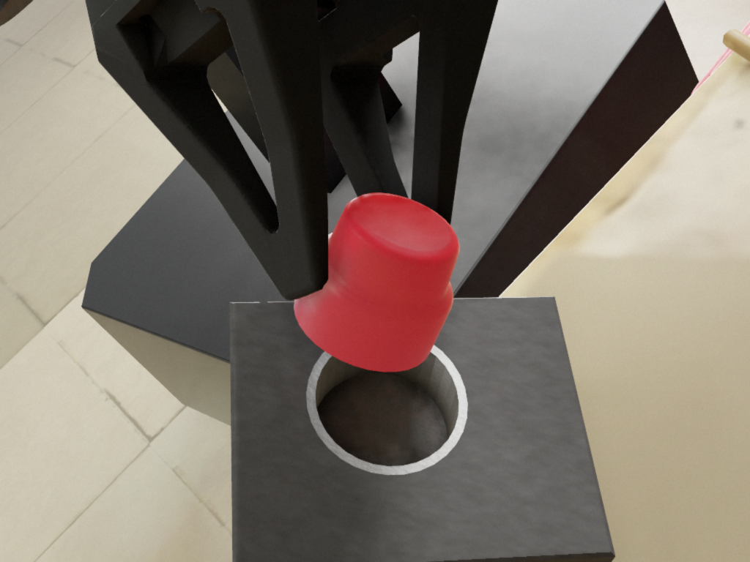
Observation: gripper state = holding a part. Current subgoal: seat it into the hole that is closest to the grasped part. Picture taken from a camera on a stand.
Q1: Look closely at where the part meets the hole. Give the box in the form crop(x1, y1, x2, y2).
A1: crop(170, 140, 570, 540)
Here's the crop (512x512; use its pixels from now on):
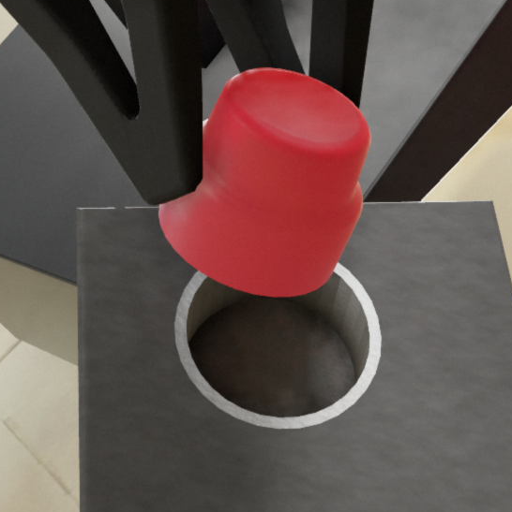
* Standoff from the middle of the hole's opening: 17.6 mm
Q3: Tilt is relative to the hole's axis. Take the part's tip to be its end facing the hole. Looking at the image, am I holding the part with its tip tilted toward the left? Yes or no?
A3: Yes
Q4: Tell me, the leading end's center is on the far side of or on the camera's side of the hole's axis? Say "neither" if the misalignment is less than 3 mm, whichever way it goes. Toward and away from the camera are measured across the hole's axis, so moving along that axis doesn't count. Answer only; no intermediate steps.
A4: Far side
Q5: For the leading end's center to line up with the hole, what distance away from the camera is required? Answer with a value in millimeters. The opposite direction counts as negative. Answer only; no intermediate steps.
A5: -8.0
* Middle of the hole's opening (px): (278, 330)
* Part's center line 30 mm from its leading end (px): (301, 105)
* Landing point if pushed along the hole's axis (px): (238, 286)
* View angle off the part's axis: 54 deg
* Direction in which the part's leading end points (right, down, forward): [-0.32, 0.77, 0.55]
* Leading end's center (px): (246, 236)
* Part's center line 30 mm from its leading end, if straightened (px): (262, 135)
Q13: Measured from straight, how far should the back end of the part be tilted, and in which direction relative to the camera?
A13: 19°, toward the camera
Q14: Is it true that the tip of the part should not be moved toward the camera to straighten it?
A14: Yes
